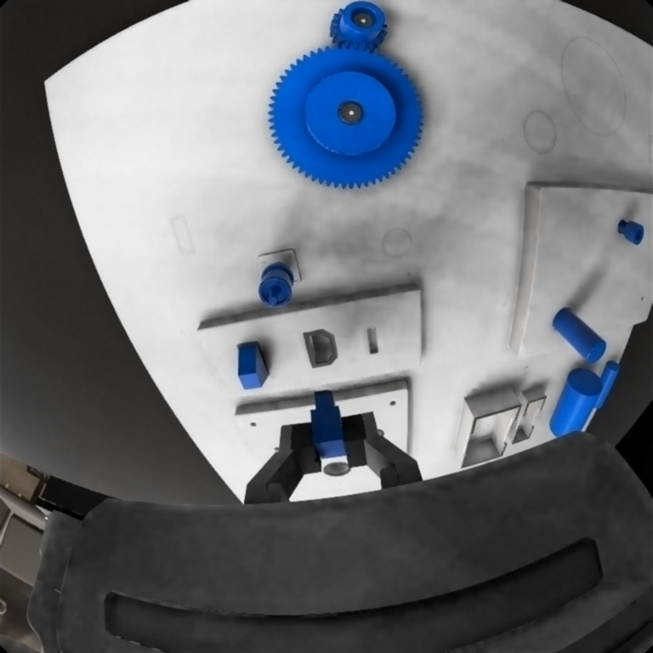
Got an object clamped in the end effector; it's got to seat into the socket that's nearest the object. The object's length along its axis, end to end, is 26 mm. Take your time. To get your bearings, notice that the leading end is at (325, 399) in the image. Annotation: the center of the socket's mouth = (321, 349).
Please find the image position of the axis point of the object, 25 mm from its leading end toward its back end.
(331, 448)
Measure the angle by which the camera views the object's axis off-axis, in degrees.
60°
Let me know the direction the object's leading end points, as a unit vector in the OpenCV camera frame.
[-0.10, -0.73, 0.68]
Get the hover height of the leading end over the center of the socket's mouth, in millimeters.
27 mm
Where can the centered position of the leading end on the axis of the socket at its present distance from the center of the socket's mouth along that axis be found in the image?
(324, 384)
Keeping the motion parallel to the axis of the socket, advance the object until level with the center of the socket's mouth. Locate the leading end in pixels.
(322, 363)
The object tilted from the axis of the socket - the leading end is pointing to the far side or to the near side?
Near side
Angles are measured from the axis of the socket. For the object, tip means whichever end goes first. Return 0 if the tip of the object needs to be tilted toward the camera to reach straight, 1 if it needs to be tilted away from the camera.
1
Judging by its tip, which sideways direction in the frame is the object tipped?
Left
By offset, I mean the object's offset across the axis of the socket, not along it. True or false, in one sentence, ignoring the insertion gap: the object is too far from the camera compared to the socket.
True, it is too far from the camera.
